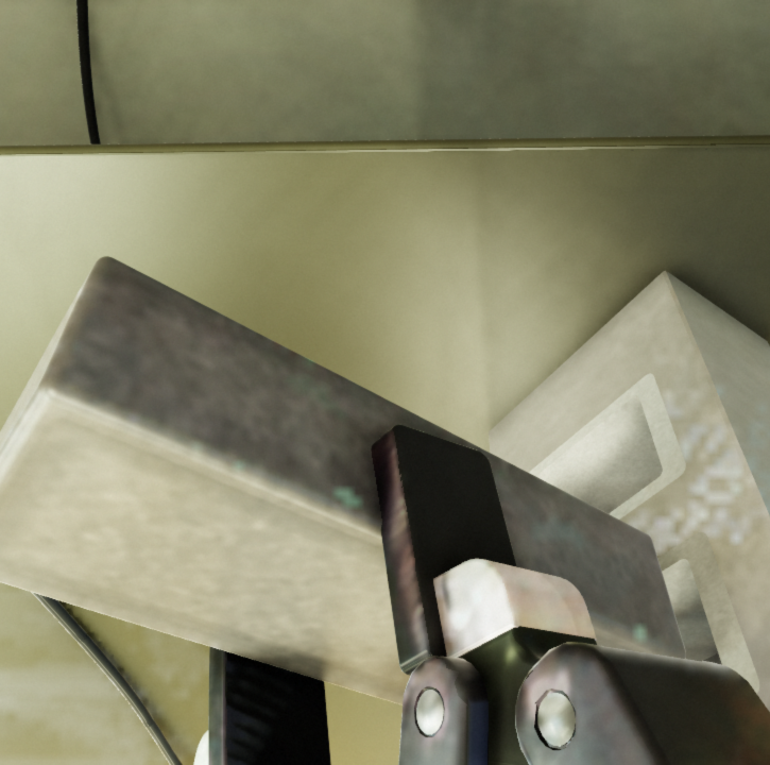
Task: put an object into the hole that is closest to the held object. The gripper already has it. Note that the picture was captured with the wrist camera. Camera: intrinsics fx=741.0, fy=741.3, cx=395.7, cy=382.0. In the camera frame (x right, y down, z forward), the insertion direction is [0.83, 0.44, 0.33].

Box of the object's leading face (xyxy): [499, 533, 693, 742]
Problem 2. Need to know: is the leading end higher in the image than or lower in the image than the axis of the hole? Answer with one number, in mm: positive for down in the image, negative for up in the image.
-2.1
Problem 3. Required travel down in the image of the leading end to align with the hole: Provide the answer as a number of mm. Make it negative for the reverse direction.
+2.1
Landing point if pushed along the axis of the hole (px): (620,656)
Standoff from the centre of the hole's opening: 11.7 mm
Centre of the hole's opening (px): (617,665)
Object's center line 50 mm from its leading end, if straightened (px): (395,558)
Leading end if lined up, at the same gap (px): (578,648)
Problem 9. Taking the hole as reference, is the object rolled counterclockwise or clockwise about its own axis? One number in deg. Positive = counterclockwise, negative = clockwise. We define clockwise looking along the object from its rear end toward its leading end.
-1
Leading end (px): (581,639)
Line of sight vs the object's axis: 45°
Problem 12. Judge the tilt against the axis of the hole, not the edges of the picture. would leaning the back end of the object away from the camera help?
yes
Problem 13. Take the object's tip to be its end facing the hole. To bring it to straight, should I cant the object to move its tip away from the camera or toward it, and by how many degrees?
Tip toward the camera, 6°
